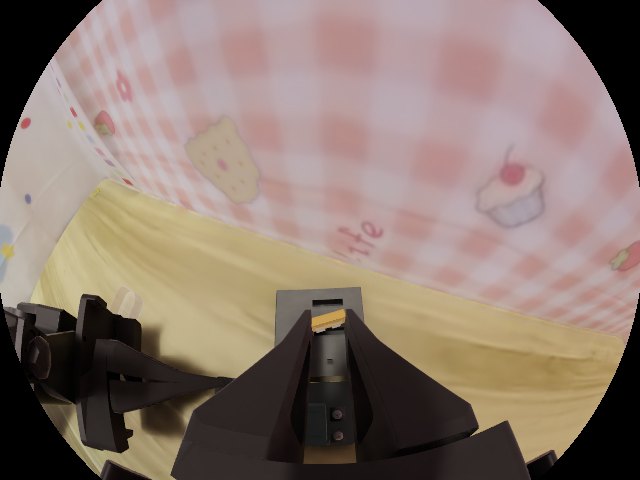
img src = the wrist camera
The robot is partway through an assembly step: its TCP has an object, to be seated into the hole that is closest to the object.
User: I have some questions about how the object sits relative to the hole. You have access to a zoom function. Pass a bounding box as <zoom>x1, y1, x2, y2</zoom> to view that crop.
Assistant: <zoom>280, 280, 380, 380</zoom>
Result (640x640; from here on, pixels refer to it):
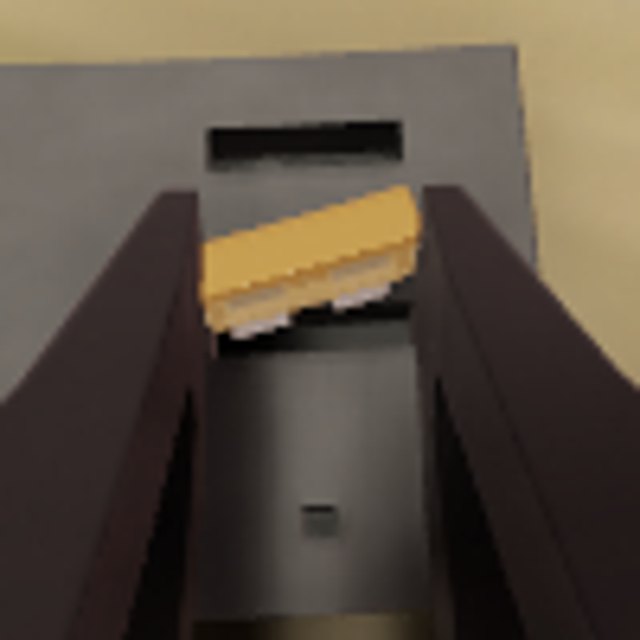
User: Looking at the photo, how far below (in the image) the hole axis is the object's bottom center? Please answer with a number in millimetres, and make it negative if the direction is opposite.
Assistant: -0.4
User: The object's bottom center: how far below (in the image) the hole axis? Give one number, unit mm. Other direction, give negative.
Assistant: -0.4
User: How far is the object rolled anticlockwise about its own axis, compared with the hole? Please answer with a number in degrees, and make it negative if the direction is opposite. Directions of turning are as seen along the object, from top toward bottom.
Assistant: 15
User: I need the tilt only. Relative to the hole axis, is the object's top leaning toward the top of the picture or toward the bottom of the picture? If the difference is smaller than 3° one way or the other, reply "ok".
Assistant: up
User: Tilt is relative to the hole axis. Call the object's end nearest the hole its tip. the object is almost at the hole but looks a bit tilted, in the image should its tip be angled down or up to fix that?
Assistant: its tip should be angled up.
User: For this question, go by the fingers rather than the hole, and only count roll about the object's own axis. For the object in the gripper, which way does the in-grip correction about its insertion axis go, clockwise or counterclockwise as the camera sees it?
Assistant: clockwise
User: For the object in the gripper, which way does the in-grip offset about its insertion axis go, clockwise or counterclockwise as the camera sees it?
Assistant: counterclockwise
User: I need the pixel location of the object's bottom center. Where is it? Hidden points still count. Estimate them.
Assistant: [311, 314]
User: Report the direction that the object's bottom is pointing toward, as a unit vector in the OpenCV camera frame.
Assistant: [0.07, 0.66, 0.75]
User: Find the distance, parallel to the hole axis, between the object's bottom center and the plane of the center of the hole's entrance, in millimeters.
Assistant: Can't tell exactly from nearly end-on: probably 0 to 14 mm. A side view would help.
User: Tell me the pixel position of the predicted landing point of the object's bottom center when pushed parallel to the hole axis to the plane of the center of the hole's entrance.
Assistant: [312, 325]
